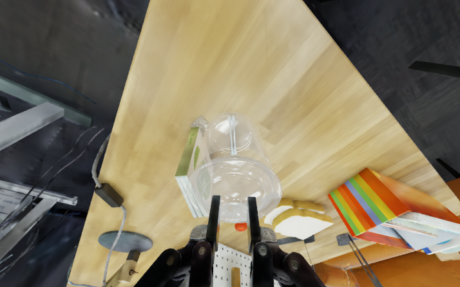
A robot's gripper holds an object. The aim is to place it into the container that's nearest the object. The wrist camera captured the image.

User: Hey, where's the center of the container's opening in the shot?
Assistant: (234, 177)
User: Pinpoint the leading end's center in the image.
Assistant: (234, 187)
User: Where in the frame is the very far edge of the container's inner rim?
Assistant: (235, 199)
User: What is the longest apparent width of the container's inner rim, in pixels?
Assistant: 76 px
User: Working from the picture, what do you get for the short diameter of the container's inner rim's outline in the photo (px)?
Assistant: 51 px
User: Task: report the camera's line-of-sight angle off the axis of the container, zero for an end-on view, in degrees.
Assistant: 50°
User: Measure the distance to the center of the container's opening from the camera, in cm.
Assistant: 18.0 cm
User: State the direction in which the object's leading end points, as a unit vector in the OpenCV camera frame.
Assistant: [0.02, -0.54, 0.84]
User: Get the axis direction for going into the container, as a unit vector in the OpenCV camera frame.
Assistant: [-0.04, -0.62, 0.79]
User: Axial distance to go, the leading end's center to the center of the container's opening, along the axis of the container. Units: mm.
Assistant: 17 mm
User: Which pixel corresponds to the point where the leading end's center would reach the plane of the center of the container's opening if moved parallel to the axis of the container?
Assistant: (233, 174)
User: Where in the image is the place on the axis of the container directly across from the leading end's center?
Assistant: (234, 189)
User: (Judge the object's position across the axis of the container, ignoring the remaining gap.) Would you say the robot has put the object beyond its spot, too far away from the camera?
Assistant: No
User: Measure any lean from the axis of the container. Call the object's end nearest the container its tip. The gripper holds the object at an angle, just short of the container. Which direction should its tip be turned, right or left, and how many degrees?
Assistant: Left, 3 degrees
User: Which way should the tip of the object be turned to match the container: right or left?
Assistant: Left
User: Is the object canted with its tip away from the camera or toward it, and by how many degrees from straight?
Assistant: Tip away from the camera, 6°
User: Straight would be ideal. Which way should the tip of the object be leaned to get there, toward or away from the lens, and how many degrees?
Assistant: Toward the lens, 6°
